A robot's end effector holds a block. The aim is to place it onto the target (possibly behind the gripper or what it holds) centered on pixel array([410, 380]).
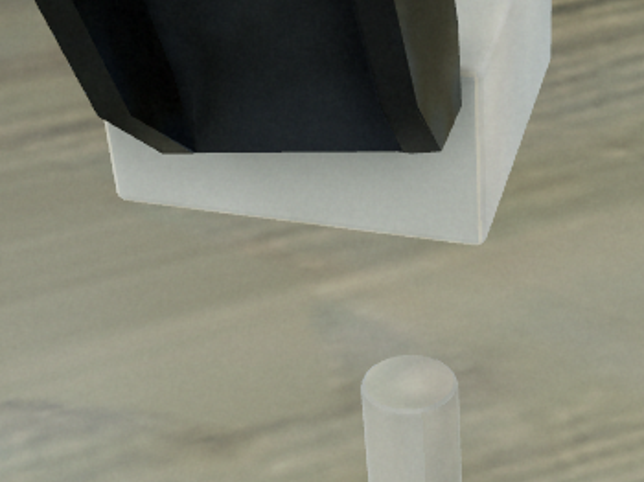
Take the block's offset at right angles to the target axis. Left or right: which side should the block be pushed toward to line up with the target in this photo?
right
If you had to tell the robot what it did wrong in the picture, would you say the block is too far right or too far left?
I'd say it's too far left.
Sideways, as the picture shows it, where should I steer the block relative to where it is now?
Further right
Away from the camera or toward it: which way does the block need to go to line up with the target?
away
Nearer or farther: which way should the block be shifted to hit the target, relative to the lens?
Farther
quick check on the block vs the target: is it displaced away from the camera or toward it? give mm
toward the camera, 2.7 mm
